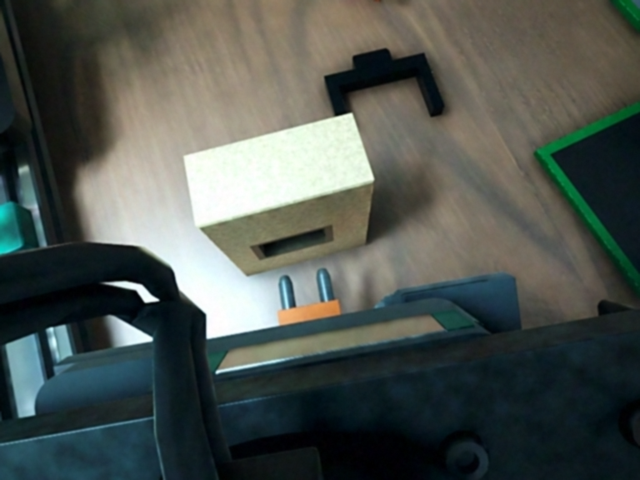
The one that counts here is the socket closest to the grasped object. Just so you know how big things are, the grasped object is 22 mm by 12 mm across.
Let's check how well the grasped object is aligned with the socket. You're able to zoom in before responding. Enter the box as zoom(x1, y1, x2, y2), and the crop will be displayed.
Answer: zoom(210, 190, 370, 350)
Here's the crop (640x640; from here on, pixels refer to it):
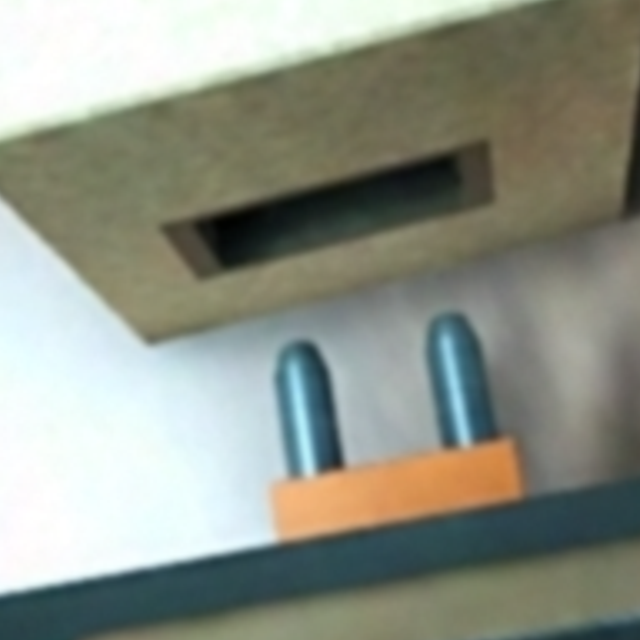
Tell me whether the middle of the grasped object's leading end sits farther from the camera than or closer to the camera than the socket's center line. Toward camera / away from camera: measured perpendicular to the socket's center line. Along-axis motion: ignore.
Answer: Closer
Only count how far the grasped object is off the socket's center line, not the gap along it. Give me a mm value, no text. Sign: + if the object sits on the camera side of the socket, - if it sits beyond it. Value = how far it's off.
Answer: 5.5
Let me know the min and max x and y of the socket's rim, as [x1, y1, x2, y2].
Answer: [192, 152, 467, 269]
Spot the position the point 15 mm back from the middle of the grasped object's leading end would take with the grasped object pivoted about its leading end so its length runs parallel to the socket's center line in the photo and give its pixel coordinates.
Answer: (410, 485)
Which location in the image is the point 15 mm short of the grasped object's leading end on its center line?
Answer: (398, 485)
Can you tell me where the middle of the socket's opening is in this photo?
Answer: (336, 213)
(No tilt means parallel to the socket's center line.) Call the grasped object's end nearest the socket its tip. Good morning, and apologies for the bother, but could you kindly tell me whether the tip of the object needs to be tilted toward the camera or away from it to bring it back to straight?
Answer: Toward
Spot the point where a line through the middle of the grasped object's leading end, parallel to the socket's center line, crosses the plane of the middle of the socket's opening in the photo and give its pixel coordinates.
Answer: (337, 194)
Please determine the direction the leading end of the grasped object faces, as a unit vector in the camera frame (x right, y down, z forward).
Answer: [-0.18, -0.91, 0.38]
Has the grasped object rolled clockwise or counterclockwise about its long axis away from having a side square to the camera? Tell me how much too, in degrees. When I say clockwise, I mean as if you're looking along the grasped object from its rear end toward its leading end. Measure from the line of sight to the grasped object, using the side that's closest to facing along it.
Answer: Counterclockwise, 3°
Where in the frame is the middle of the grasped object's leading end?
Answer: (372, 331)
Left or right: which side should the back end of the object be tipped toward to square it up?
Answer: Right
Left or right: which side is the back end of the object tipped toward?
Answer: Left
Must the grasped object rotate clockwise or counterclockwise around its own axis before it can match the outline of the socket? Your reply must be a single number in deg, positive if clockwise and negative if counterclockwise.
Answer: -1
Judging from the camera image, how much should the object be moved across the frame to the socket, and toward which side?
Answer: 0.6 mm toward the left
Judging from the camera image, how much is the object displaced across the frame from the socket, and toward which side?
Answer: 0.6 mm toward the right
